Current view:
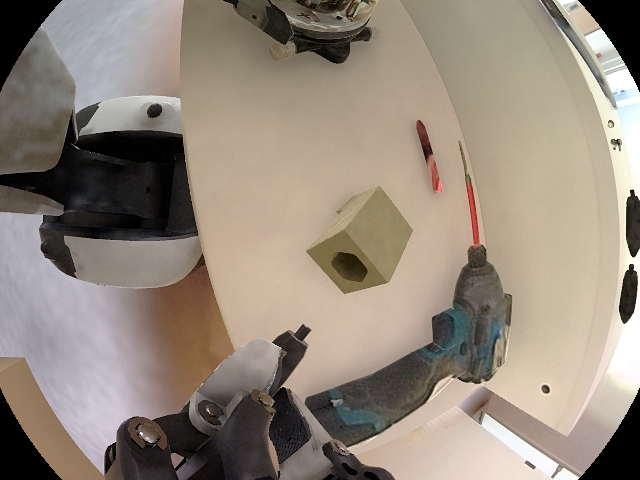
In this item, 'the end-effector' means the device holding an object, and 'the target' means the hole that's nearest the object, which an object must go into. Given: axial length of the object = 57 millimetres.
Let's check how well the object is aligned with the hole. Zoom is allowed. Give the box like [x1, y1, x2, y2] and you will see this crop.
[240, 240, 390, 390]
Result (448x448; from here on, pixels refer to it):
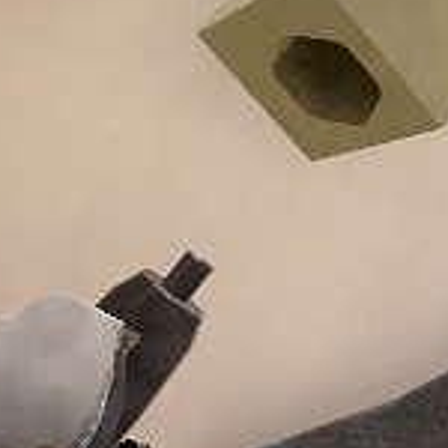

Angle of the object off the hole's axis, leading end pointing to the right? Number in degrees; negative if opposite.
+3

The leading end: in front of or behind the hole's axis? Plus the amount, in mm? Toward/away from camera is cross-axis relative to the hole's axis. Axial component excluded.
Behind, 10.6 mm

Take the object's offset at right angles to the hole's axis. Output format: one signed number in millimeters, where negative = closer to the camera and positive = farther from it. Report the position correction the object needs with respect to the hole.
-10.6

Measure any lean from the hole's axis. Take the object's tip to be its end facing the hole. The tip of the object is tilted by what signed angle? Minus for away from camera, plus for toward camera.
+28°

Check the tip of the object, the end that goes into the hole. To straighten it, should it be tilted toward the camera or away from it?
Away from it

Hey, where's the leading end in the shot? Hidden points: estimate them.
(201, 259)

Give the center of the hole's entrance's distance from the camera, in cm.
12.5 cm

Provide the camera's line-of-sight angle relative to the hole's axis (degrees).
52°

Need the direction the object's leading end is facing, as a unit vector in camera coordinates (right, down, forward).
[0.61, -0.77, 0.18]

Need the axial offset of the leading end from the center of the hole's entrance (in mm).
35.0 mm

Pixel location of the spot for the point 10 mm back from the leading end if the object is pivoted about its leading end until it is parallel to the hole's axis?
(165, 307)

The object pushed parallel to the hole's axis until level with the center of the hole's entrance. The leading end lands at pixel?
(305, 111)
